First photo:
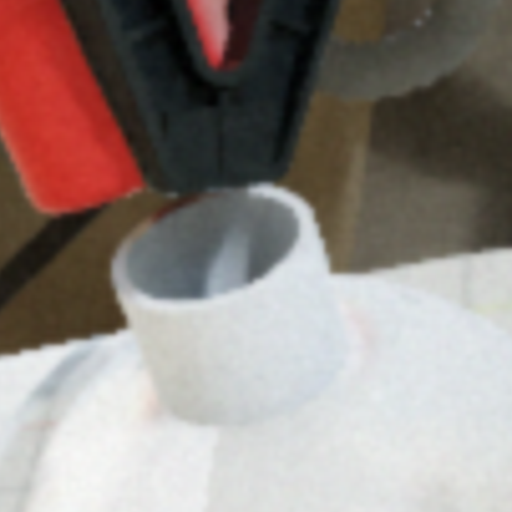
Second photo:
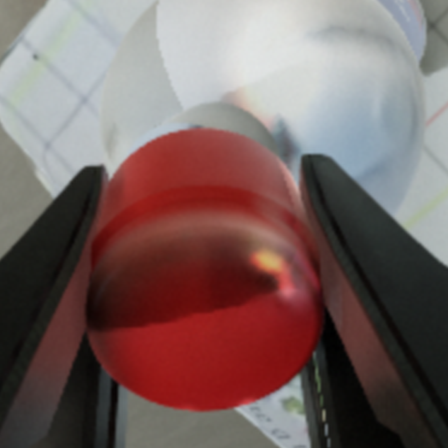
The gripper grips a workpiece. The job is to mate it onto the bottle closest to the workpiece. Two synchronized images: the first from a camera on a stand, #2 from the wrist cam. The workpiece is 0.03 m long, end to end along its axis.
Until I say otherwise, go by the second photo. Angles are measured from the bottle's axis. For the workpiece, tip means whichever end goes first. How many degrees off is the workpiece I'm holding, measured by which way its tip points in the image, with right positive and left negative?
-20.3°
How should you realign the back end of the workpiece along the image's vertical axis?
Tilt it up
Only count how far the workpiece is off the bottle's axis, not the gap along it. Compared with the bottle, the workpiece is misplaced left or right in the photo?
Right
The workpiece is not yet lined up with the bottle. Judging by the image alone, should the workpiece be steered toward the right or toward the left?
Toward the left
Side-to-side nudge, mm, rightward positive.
-5.8 mm
